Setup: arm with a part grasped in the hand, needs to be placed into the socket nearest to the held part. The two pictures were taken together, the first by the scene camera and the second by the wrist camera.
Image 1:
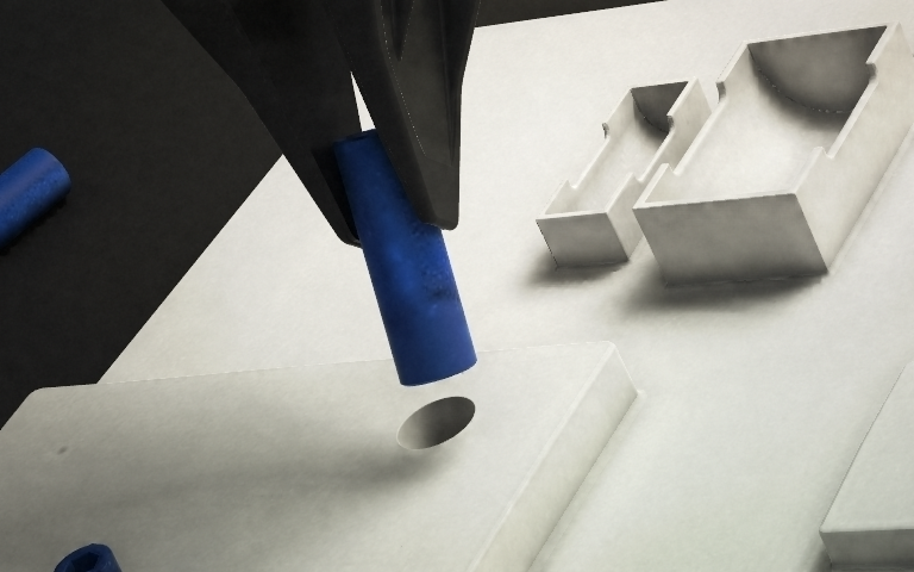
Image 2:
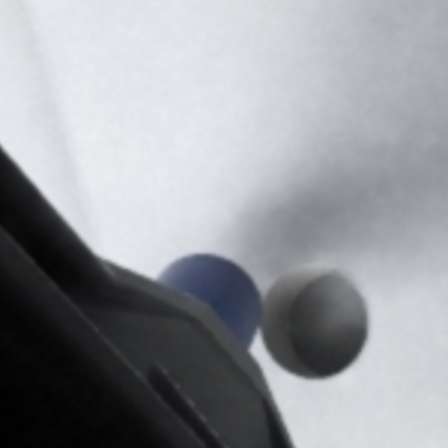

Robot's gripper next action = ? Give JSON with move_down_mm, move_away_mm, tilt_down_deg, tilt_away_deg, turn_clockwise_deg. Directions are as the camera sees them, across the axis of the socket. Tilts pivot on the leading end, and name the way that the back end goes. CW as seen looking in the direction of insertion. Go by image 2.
{"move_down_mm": 0.7, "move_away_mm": -11.2, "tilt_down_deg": -18, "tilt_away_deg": 13, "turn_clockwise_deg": 0}
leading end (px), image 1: (439, 375)
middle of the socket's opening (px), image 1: (435, 422)
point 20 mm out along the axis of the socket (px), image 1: (396, 340)
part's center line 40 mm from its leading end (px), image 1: (383, 175)
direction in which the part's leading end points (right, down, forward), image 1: [0.27, 0.96, 0.12]
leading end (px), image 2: (205, 306)
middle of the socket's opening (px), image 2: (312, 321)
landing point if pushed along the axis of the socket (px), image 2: (242, 310)
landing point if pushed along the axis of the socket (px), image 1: (468, 434)
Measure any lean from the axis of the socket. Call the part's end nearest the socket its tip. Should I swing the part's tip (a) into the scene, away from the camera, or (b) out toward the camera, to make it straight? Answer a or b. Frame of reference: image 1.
a
